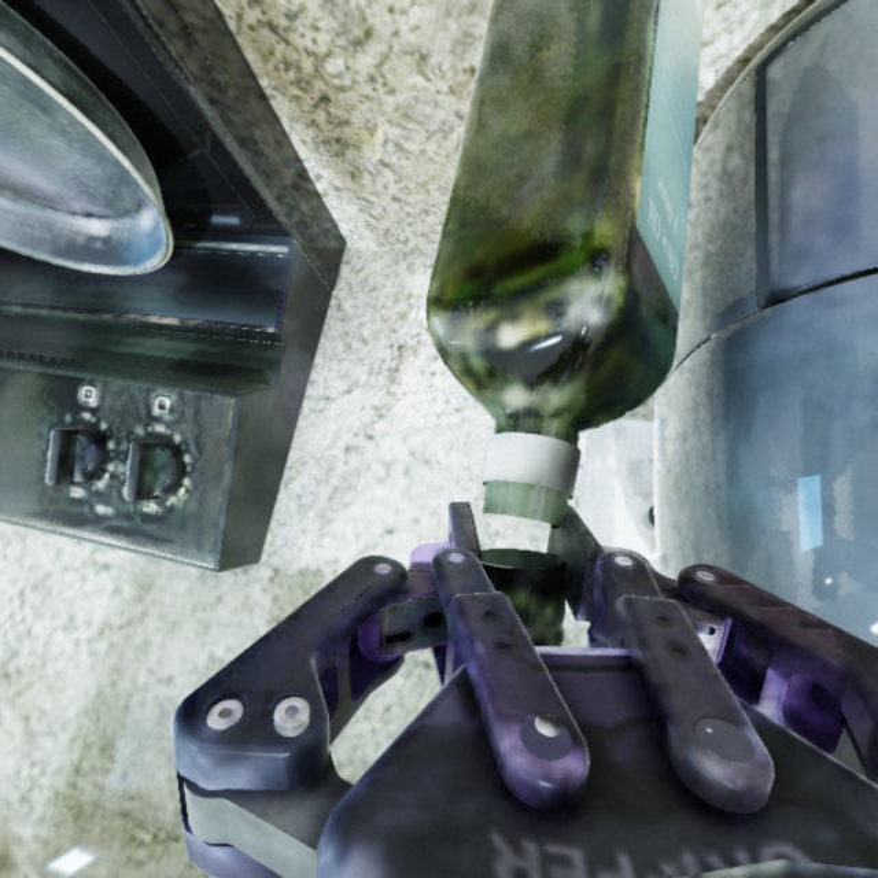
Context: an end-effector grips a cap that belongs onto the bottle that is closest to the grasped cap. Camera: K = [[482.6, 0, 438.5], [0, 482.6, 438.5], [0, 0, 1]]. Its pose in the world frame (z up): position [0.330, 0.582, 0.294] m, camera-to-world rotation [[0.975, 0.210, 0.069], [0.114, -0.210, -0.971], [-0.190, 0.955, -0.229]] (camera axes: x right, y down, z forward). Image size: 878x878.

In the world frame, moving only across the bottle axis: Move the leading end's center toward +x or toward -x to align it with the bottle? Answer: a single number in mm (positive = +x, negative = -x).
1.7

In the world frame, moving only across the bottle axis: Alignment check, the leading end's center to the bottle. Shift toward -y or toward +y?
-y

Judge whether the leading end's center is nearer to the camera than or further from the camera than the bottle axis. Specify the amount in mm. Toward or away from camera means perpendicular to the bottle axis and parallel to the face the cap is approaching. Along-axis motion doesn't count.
Can't tell exactly from this view: probably between 19.0 mm nearer and 2.0 mm further. A closer look or another angle would help.

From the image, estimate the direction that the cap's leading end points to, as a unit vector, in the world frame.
[-0.17, 0.18, -0.97]

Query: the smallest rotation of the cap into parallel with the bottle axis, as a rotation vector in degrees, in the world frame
[-10, -10, 0]

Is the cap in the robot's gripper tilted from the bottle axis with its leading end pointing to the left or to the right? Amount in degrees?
Left, 7°

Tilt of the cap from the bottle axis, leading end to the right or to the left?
Left

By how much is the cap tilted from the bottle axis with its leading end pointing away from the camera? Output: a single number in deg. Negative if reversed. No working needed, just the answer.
-13

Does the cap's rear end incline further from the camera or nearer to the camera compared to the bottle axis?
Further

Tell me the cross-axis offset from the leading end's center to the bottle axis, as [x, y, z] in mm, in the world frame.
[1.7, -5.5, 0.0]
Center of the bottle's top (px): [522, 522]
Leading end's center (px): [516, 557]
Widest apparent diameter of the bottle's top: 84 px
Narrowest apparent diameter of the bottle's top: 8 px
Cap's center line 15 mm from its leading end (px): [514, 605]
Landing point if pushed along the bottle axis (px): [521, 520]
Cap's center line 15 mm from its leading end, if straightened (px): [508, 606]
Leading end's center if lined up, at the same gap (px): [516, 558]
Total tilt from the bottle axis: 15°
